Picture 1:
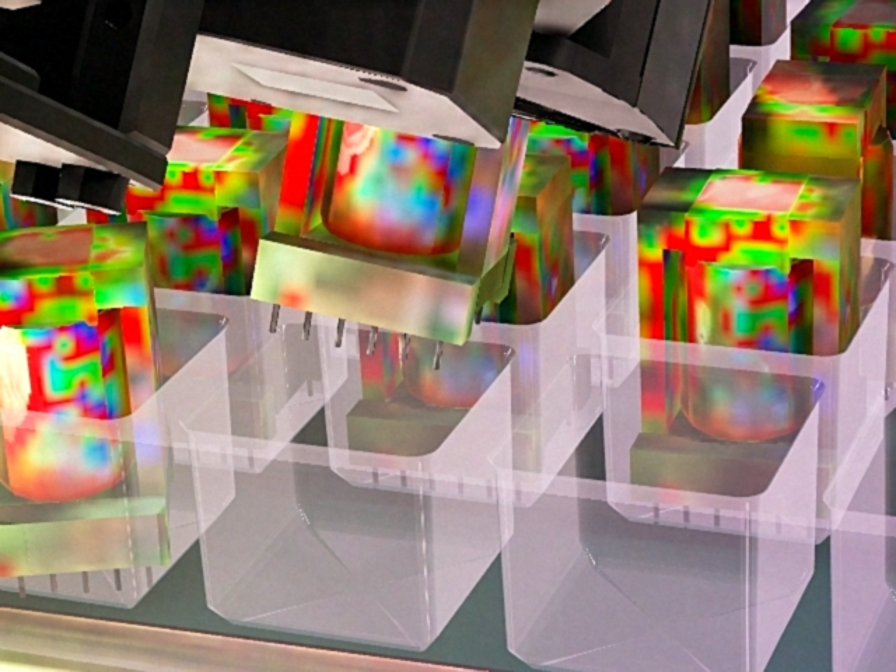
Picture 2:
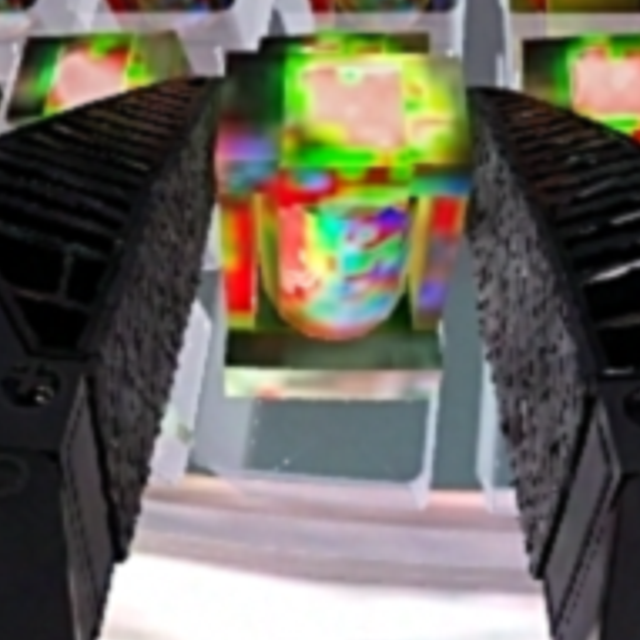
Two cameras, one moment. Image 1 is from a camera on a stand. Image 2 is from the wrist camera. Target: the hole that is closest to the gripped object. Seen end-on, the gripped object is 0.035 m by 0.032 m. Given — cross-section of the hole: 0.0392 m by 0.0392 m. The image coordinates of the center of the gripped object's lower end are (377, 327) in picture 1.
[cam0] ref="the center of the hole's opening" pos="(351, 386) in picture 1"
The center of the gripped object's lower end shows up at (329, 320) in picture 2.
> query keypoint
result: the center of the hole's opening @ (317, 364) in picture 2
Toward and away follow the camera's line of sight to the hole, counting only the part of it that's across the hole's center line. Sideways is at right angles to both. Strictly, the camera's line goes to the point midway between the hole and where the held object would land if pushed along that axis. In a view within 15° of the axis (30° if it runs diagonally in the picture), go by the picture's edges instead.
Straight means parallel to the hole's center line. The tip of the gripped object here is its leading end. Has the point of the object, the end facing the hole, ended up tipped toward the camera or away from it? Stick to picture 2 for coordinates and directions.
Toward the camera

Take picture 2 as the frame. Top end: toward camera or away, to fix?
toward

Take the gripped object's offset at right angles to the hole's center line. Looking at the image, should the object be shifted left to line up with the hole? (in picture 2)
Yes

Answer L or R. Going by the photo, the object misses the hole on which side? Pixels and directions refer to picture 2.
R

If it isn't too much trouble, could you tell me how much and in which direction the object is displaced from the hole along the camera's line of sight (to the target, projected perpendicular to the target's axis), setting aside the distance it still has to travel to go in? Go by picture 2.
3 mm away from the camera

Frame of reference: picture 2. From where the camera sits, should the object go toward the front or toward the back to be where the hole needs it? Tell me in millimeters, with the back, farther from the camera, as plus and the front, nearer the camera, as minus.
-3 mm

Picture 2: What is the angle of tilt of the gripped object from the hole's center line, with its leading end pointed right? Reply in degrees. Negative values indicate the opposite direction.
-14

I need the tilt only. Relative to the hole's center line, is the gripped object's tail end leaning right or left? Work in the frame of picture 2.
Right

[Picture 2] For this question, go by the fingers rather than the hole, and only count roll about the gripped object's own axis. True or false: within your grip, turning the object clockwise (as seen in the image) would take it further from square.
False

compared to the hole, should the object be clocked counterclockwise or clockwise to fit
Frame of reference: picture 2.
clockwise

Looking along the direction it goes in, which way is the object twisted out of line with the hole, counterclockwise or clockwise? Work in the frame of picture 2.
It's twisted 8° counterclockwise out of line.
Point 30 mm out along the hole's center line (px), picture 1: (338, 201)
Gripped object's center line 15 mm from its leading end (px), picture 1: (393, 232)
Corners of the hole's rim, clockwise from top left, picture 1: (172, 427), (282, 321), (521, 347), (428, 459)
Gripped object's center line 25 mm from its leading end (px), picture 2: (336, 231)
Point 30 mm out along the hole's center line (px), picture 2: (285, 299)
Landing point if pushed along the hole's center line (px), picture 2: (336, 336)
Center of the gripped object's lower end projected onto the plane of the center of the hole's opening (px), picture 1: (380, 373)
